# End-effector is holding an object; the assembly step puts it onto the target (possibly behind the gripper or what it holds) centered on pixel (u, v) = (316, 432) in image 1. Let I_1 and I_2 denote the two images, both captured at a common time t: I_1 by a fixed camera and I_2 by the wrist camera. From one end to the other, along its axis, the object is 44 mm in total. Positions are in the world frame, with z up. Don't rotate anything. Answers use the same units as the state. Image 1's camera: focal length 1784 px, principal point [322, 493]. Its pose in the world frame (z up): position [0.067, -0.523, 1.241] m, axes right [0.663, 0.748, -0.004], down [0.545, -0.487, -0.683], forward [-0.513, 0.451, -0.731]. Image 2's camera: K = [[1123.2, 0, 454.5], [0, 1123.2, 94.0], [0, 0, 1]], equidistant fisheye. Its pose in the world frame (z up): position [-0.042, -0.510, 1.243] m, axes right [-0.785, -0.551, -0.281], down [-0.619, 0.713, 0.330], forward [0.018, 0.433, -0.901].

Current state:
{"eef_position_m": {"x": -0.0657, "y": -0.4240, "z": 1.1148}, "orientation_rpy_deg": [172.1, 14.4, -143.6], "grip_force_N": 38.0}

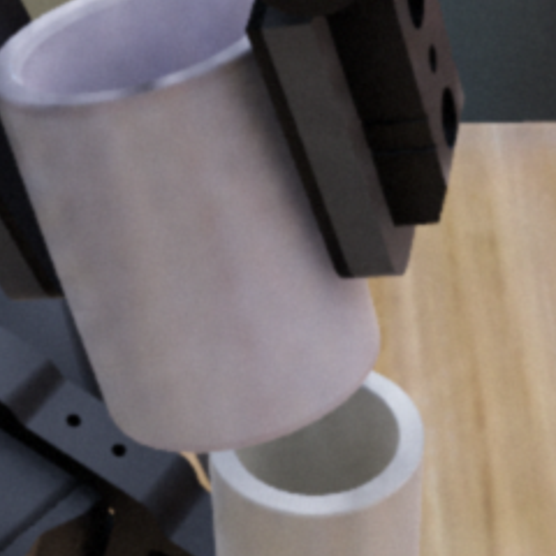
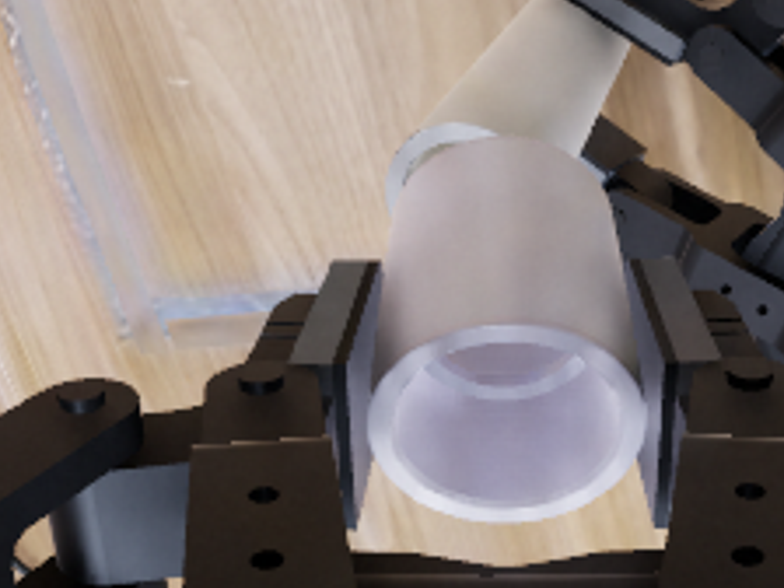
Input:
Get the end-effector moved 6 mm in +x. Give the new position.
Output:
{"x": -0.0597, "y": -0.4240, "z": 1.1148}
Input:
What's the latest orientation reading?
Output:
[172.1, 14.4, -143.6]
